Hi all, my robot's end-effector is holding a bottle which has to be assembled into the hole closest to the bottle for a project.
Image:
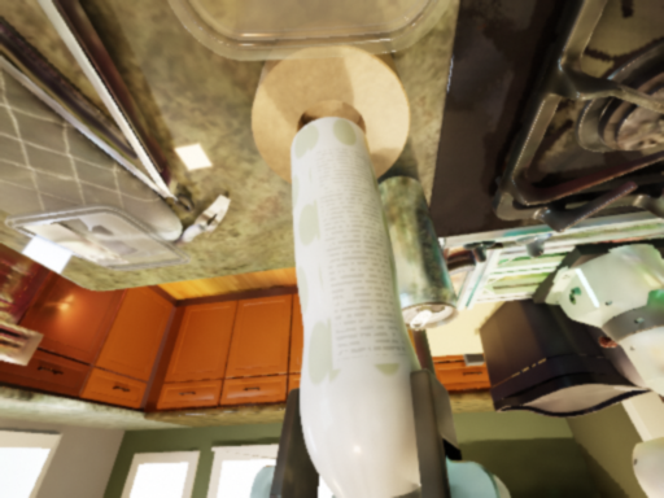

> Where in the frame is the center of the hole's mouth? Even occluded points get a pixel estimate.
(331,135)

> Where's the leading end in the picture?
(329,150)

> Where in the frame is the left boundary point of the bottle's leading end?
(291,153)

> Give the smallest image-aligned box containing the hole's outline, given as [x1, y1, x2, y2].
[296, 100, 366, 164]

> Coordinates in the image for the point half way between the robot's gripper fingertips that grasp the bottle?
(361,380)

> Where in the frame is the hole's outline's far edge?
(332,164)

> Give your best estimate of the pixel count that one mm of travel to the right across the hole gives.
1.3

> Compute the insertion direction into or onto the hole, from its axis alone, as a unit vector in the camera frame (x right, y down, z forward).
[-0.03, -0.80, 0.59]

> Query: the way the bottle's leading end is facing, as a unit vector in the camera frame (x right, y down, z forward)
[-0.09, -0.85, 0.52]

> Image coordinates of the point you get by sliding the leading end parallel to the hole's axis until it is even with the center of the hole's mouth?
(328,126)

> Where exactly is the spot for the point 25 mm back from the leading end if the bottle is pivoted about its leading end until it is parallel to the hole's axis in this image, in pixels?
(330,173)

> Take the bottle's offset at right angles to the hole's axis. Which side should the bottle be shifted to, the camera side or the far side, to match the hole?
The far side, 7.6 mm.

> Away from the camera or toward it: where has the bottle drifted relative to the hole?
Toward it

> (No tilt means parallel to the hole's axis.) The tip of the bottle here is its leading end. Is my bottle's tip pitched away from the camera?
No.

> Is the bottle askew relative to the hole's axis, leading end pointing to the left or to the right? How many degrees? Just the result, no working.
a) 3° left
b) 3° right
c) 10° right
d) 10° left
a
